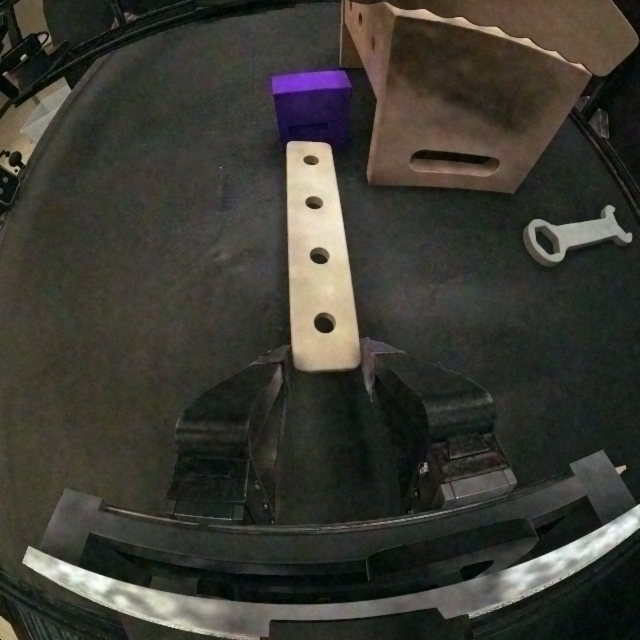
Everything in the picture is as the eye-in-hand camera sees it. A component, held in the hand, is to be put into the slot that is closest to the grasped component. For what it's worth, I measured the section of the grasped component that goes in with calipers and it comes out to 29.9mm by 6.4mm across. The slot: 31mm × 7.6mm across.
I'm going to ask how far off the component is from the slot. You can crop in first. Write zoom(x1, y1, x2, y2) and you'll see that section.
zoom(220, 90, 410, 280)
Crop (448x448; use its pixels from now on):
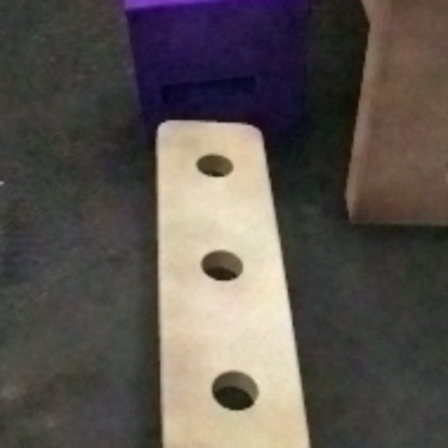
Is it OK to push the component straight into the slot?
No. Tilt the component's tail end 3 degrees right and 3 degrees to the far side, pivoting on its leading end. Turn it 8 degrees counterclockwise, as seen from its tail end. Shift the component 3 mm right and 3 mm to the far side. Then push it straight in.
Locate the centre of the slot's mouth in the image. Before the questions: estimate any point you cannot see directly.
(210, 89)
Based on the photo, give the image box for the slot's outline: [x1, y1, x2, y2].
[159, 75, 259, 104]
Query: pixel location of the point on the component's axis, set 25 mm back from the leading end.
(212, 182)
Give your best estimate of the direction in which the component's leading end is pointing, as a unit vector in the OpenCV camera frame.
[-0.07, -0.93, 0.35]
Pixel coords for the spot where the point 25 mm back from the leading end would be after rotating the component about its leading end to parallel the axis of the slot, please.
(218, 185)
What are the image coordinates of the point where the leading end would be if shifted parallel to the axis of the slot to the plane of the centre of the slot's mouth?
(198, 83)
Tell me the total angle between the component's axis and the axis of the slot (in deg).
5
